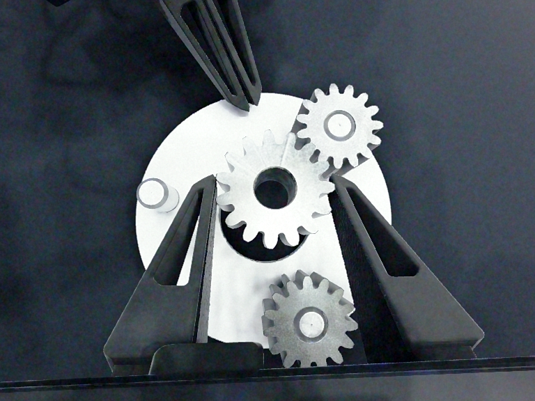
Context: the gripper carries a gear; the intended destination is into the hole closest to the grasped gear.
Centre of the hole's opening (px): (266, 215)
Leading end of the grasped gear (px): (271, 197)
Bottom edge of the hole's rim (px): (266, 262)
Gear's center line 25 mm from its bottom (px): (275, 188)
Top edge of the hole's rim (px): (266, 168)
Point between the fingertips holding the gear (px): (273, 180)
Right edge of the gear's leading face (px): (319, 197)

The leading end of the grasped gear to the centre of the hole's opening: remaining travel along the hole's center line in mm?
Can't tell exactly when looking along the axis: roughly 19 to 37 mm. A side view would settle it.
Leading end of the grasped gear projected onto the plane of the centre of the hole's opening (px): (267, 204)

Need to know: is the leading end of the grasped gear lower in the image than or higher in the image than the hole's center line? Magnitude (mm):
Higher, 5.5 mm
